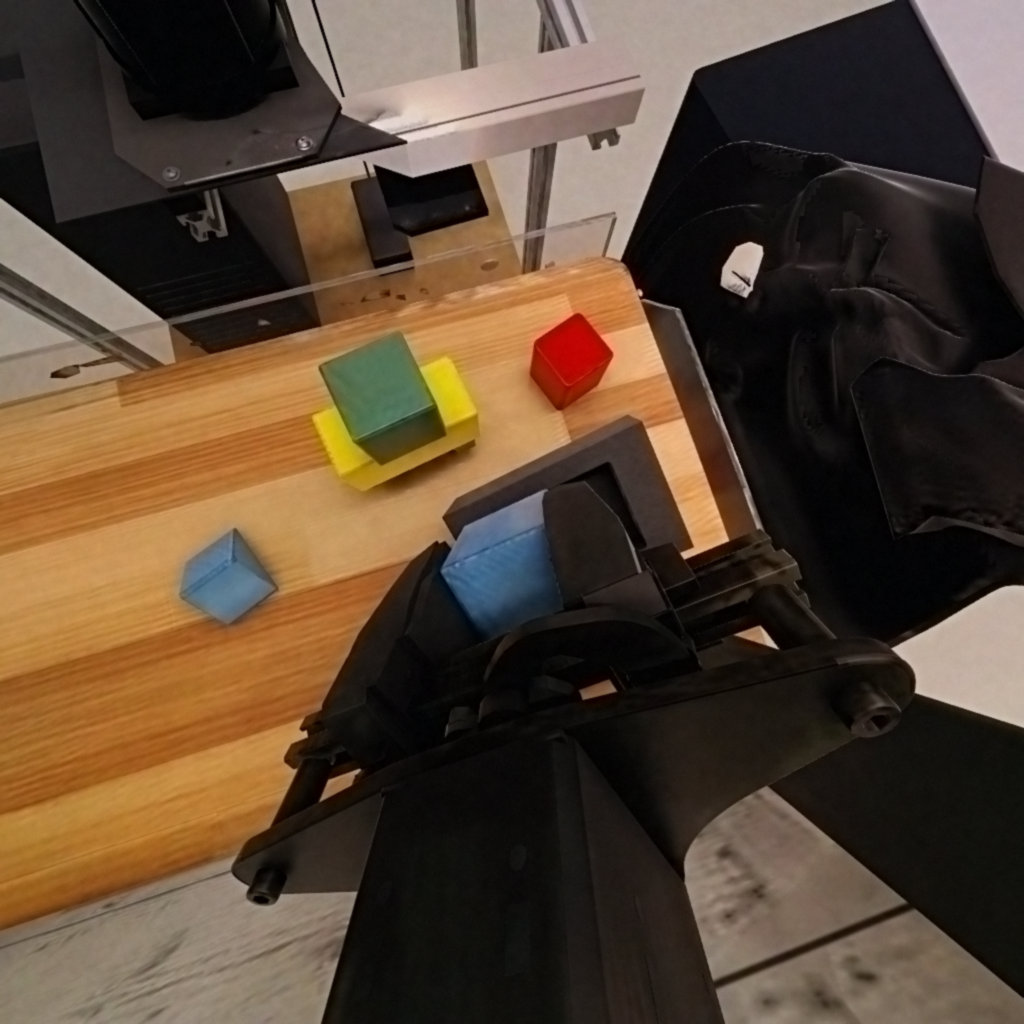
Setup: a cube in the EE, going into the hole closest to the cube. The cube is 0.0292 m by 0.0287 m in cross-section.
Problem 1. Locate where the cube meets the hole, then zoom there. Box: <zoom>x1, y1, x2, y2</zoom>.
<zoom>380, 350, 740, 710</zoom>
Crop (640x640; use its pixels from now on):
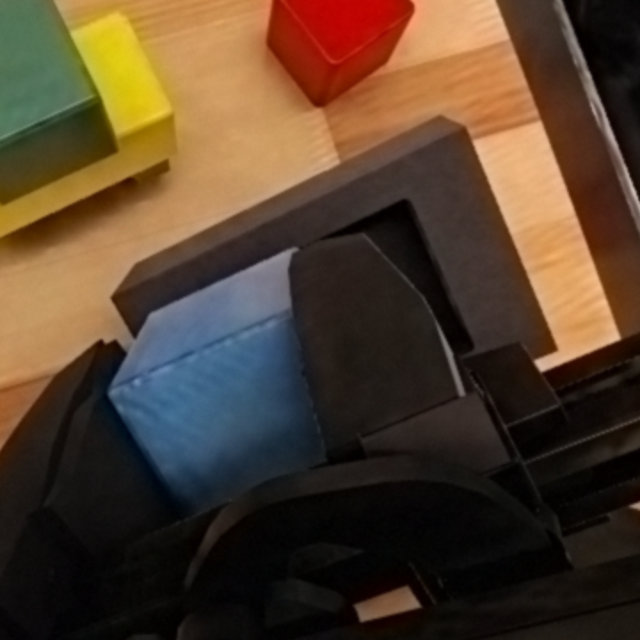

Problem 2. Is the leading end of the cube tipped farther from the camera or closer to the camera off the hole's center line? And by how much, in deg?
1° closer

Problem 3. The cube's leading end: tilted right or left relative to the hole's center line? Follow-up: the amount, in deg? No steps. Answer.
1° right

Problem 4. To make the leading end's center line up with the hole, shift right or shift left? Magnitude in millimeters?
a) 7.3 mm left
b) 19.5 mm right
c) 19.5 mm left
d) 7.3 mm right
b

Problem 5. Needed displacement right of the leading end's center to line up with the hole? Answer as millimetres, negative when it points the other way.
+19.5
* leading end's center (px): (258, 349)
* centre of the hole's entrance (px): (361, 311)
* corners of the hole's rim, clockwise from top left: (244, 273), (408, 196), (477, 349), (318, 414)
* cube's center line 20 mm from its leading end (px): (249, 403)
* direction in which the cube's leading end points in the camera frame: [0.09, -0.33, 0.94]

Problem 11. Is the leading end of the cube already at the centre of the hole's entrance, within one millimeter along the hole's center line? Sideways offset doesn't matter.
no
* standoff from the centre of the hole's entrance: 19.2 mm
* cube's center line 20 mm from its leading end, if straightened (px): (251, 401)
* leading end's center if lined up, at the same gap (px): (370, 349)
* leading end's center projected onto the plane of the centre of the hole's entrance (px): (262, 311)
